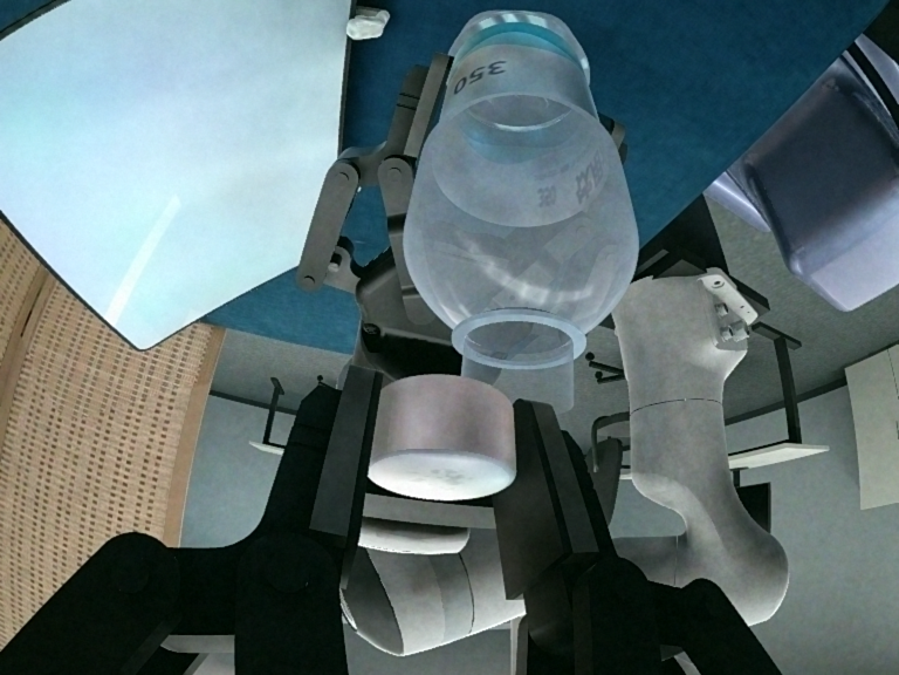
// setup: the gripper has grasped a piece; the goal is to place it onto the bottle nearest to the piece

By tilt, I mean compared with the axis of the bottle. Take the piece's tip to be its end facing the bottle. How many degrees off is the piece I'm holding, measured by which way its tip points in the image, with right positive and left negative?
-5°

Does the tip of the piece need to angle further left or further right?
Further right

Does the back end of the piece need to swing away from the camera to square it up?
Yes

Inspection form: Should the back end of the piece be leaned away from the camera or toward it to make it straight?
The back end should be leaned 16° away from the camera.

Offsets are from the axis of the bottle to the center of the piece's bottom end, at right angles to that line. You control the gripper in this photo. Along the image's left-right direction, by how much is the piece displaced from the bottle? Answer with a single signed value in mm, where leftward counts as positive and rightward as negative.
+16 mm

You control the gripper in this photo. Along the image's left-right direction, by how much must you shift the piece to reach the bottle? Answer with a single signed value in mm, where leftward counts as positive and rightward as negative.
-16 mm
